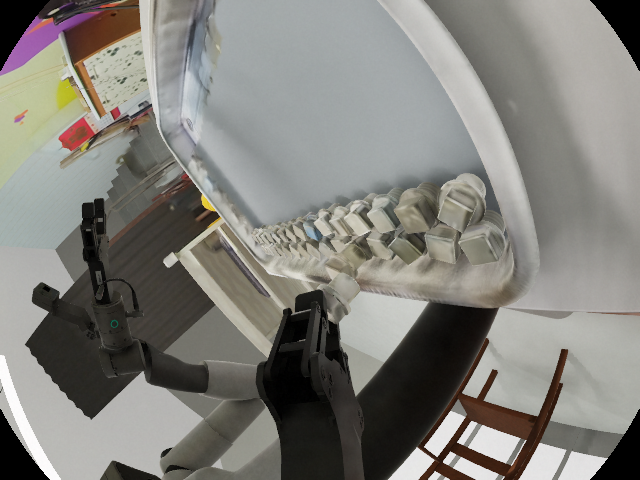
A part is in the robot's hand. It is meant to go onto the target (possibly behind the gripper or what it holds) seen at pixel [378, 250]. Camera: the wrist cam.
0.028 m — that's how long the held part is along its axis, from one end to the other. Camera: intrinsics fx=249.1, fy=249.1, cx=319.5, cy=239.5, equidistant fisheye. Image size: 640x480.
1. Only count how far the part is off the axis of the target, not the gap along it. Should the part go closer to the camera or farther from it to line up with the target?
Closer
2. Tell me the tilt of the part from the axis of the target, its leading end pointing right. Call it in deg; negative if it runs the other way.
-2
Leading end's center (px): (349, 281)
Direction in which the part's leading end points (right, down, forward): [0.66, -0.63, 0.41]
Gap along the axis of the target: 31.9 mm
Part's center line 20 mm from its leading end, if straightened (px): (330, 302)
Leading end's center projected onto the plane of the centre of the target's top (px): (376, 252)
